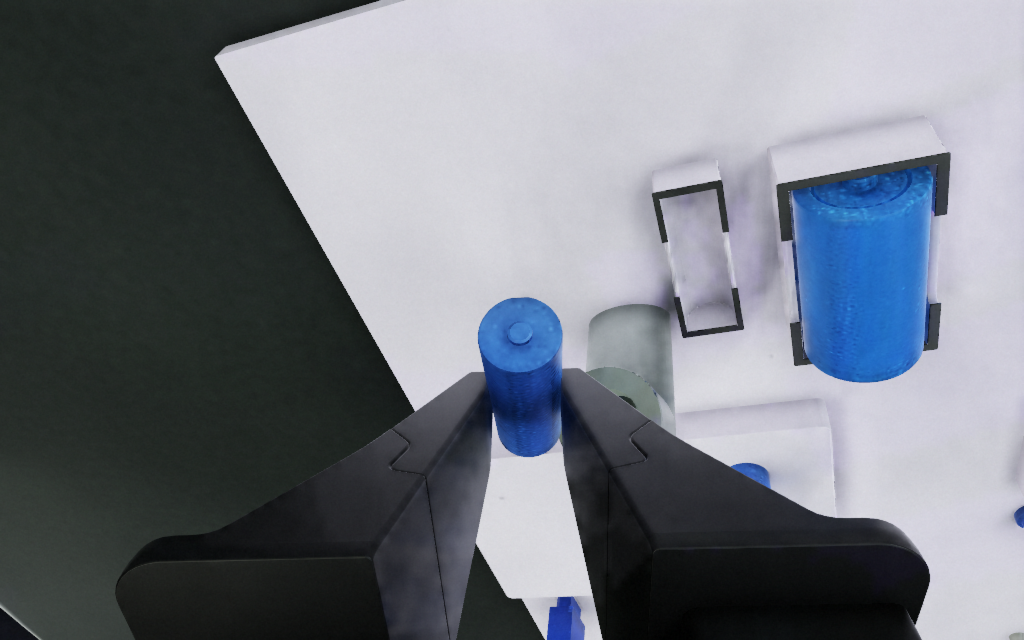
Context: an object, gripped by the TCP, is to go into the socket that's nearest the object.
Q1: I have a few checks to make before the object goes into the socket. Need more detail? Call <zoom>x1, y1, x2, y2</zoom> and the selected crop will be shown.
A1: <zoom>350, 260, 730, 640</zoom>
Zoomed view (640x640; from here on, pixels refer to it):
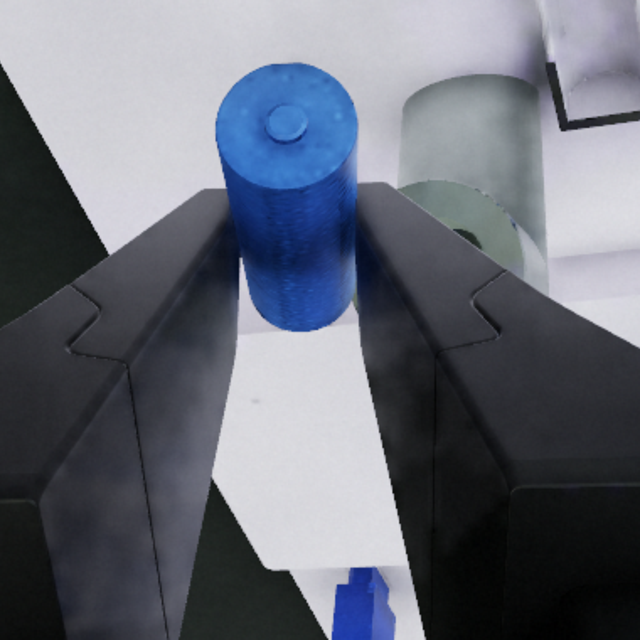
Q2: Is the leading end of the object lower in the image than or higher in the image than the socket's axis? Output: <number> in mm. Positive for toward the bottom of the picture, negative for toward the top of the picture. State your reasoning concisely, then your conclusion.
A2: Leading end at (301, 282), socket at (433, 268)
Gap along the axis ≈ 24.5 mm
Pushed straight in, it lands at (349, 299)
Its miss has a component of 27.9 px toward the bottom of the picture
Scale that way ≈ 6.57 px/mm
Offset = 27.9 / 6.57 = 4.2 mm
So: +4.2
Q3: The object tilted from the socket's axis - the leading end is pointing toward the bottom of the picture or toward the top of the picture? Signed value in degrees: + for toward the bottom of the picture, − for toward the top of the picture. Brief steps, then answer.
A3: Leading end at (301, 282)
50 mm back along its center line: (282, 122)
If it were straight, that would be at (152, 229)
The difference has a component of 103.9 px toward the top of the picture
At about 9.8 px/mm, that's 103.9 / 9.8 = 10.6 mm
Its tail end leans asin(10.6 / 50) = 12° that way, so its leading end points toward the bottom of the picture
So: +12
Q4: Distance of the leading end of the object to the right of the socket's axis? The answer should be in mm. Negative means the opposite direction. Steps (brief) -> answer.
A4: Leading end at (301, 282), socket at (433, 268)
Gap along the axis ≈ 24.5 mm
Pushed straight in, it lands at (349, 299)
Its miss has a component of 85.0 px left
Scale that way ≈ 6.39 px/mm
Offset = 85.0 / 6.39 = 13.3 mm
So: -13.3
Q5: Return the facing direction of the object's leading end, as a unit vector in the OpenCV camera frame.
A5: [0.06, 0.45, 0.89]
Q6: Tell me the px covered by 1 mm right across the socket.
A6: 6.5
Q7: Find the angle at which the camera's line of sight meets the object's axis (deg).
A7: 19°
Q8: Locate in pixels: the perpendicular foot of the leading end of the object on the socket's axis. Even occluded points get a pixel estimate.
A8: (396, 246)
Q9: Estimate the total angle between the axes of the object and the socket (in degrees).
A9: 19°
